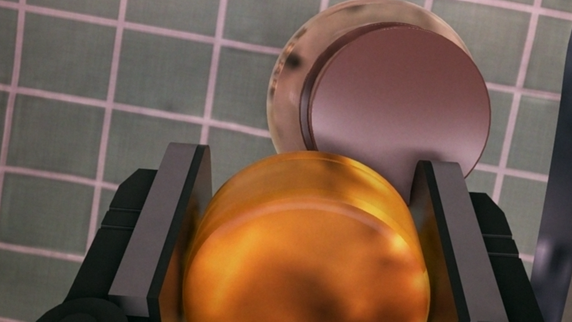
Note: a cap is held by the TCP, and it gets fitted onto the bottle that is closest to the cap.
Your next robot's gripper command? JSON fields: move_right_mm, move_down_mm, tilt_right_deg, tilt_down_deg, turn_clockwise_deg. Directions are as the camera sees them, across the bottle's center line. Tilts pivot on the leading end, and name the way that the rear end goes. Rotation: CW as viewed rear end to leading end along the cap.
{"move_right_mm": 17.7, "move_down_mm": -23.5, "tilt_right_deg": 1, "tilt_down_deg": -14, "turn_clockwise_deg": 0}
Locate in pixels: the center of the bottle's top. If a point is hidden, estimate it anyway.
(400, 118)
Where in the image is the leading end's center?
(307, 252)
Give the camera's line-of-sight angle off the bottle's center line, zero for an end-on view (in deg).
10 deg
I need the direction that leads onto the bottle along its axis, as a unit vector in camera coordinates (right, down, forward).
[0.01, -0.12, 0.99]
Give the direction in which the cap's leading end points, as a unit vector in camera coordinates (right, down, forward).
[0.02, -0.36, 0.93]
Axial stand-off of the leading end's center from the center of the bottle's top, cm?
Hard to tell when looking along the axis: about 0.10 to 1.30 cm. A side view would settle it.
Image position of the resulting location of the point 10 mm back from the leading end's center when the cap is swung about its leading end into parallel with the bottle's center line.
(307, 270)
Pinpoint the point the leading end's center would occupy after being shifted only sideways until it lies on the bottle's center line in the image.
(408, 122)
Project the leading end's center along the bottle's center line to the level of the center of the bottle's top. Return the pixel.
(306, 239)
